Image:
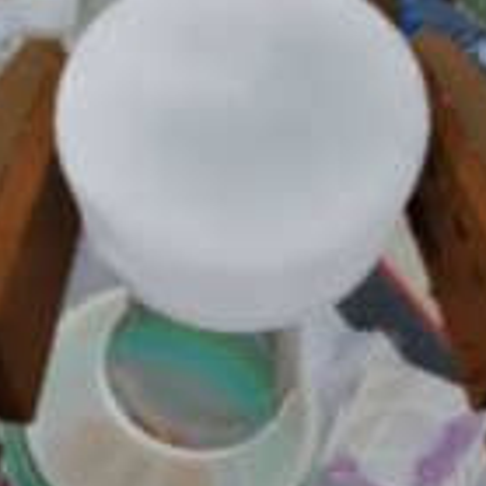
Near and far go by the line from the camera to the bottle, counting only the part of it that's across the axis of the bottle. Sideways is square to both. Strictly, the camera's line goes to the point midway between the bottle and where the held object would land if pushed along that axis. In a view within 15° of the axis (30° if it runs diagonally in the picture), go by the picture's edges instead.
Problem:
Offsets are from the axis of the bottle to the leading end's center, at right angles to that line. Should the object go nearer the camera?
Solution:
Yes
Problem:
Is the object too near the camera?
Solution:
No
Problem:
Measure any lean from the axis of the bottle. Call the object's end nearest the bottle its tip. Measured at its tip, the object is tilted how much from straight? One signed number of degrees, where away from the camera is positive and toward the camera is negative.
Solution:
+14°
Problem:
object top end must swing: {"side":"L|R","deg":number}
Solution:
{"side":"R","deg":7}
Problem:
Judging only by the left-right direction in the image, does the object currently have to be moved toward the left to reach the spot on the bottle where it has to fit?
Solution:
No
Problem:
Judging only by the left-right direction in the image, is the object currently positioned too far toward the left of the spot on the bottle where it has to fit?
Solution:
Yes
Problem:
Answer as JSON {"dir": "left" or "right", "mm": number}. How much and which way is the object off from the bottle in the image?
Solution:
{"dir": "left", "mm": 4.4}
